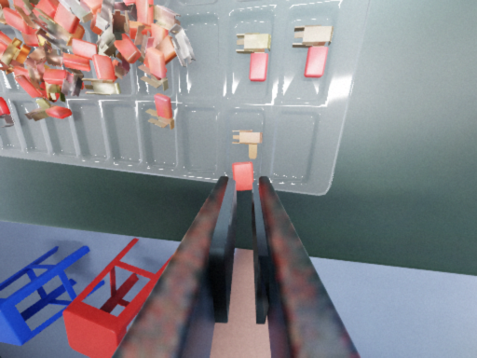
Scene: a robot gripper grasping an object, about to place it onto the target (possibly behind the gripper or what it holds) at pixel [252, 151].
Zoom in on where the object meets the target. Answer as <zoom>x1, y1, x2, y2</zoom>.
<zoom>190, 110, 290, 210</zoom>
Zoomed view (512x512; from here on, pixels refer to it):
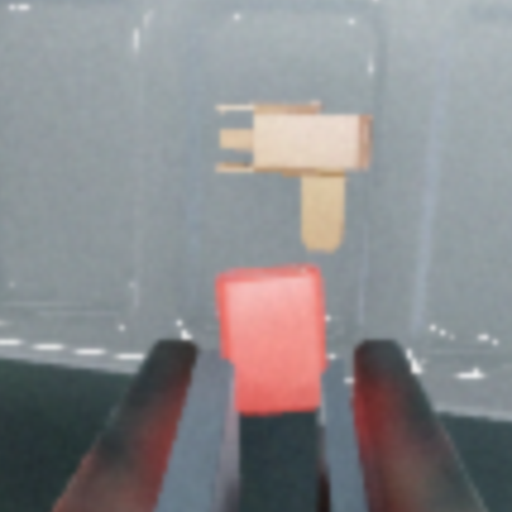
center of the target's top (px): (321, 213)
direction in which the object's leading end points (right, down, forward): [0.05, -0.32, 0.94]
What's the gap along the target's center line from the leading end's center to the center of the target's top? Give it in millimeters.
Hard to tell from nearly end-on: probably 18 to 29 mm. A side view would settle it.
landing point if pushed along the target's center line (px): (320, 268)
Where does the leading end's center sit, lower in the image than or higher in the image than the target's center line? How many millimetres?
5.8 mm lower
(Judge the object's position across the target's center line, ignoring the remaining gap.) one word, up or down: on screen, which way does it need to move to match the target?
up
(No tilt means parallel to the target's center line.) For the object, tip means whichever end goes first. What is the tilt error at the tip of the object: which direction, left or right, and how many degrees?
Left, 10°
